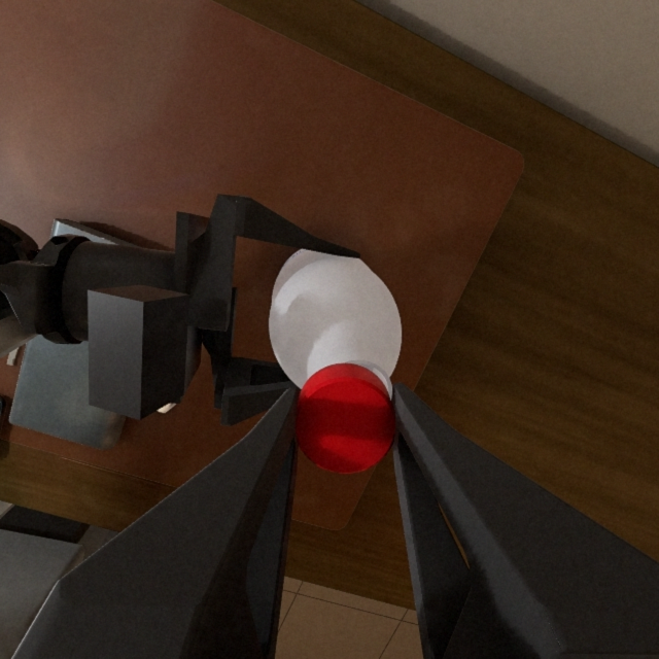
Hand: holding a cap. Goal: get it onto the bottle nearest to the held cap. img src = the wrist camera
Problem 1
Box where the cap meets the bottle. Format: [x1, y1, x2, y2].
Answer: [250, 330, 410, 490]
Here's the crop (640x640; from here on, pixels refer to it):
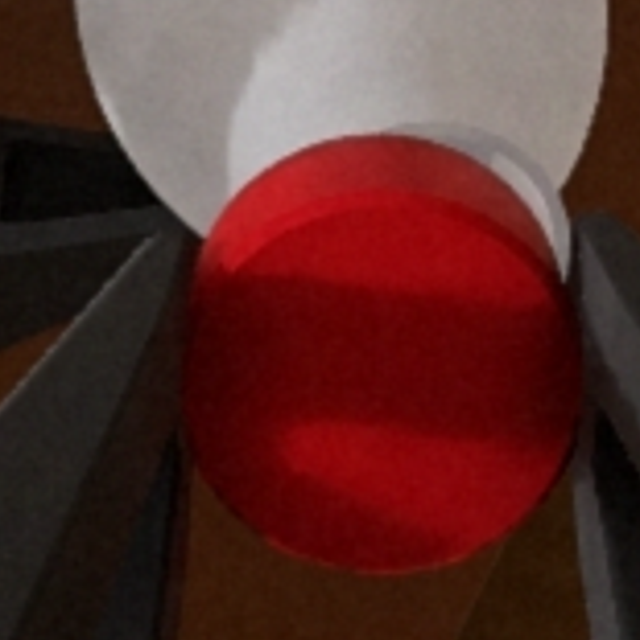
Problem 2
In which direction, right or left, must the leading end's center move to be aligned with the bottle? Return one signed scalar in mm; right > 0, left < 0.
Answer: 5
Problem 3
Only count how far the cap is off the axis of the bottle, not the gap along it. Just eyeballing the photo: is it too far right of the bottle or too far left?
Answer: It's too far left.
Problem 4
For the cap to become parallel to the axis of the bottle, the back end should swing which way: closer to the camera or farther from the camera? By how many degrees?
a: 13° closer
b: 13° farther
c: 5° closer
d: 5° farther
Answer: d
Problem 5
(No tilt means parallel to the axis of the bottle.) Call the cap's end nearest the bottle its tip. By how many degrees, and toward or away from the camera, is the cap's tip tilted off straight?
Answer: 5 degrees, away from the camera.
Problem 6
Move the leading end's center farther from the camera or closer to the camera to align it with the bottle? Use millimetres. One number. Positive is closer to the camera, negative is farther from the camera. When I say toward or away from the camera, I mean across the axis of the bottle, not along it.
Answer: 2
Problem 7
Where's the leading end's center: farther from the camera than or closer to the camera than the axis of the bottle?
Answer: farther
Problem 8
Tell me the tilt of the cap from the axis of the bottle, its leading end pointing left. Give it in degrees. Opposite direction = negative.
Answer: -3
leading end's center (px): [376, 310]
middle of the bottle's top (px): [426, 257]
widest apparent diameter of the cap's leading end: 373 px
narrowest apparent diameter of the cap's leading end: 347 px
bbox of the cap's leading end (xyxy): [190, 131, 563, 481]
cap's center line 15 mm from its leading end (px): [382, 390]
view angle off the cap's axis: 23°
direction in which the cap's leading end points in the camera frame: [0.01, -0.18, 0.98]
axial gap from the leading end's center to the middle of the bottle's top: 2 mm
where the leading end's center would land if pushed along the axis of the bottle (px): [373, 299]
